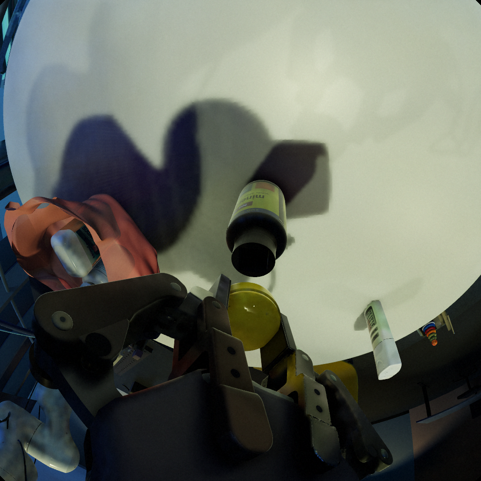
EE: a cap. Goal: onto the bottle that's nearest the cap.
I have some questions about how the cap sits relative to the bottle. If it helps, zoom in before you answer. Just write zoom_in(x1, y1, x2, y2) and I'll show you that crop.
zoom_in(180, 240, 320, 380)
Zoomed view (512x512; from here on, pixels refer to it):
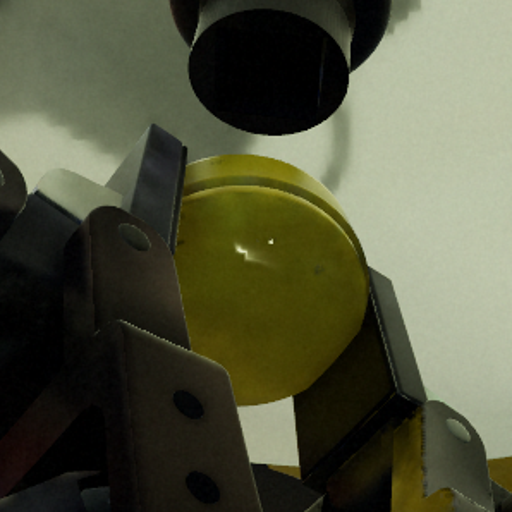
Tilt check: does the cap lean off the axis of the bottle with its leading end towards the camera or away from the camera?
away
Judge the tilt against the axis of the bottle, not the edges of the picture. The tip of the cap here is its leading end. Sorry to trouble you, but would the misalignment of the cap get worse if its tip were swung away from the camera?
Yes
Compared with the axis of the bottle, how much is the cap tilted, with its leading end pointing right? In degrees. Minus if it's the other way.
-6
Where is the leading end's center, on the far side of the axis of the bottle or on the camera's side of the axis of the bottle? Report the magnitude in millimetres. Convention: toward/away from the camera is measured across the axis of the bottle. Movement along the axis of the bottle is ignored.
far side, 10 mm
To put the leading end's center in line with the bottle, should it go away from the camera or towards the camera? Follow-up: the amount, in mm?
towards, 10 mm
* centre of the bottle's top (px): (267, 76)
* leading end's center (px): (237, 264)
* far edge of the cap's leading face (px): (226, 362)
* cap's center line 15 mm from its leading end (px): (240, 309)
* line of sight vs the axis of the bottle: 39 degrees
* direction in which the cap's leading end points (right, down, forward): [-0.01, -0.17, 0.99]
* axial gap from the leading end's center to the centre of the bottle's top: 39 mm
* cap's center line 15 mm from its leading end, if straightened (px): (225, 337)
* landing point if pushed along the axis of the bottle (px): (263, 112)
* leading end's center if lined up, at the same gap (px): (242, 228)
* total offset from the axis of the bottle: 10 mm
